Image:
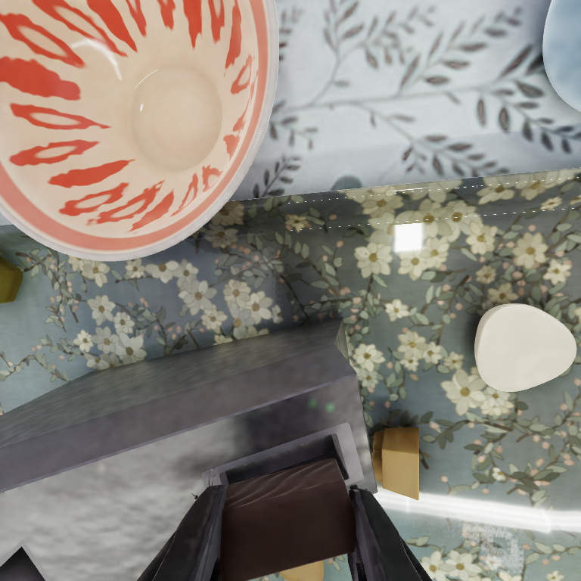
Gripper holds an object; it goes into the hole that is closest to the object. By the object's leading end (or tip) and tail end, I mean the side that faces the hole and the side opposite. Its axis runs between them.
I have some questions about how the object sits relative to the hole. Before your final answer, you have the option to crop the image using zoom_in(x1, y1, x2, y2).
zoom_in(130, 321, 390, 581)
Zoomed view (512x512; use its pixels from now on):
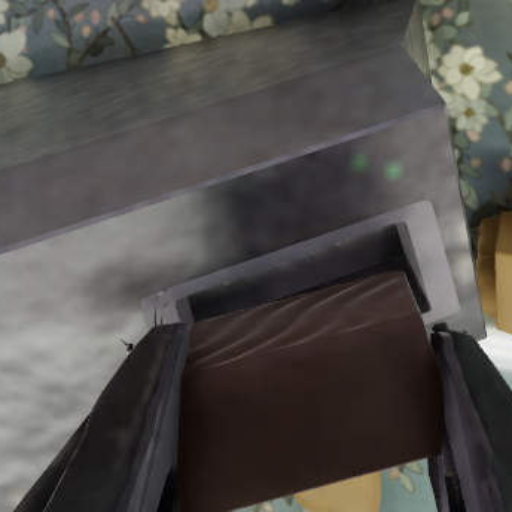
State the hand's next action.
Tilt the object's tail end 6° right and 29° away from the camera, pivoting on its leading end. Shift the object 1.6 mm towards the camera. Then slide it straight in.
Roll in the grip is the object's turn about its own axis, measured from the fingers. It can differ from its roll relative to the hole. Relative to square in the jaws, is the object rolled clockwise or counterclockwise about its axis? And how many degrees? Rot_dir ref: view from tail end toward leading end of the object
16° counterclockwise
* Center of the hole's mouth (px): [306, 307]
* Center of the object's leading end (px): [309, 344]
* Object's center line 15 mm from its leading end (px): [308, 392]
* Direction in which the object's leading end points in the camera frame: [0.00, 0.16, 0.99]
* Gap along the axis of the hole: 5.2 mm
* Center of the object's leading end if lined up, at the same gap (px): [313, 334]
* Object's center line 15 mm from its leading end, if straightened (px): [334, 441]
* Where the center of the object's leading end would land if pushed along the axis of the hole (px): [302, 316]
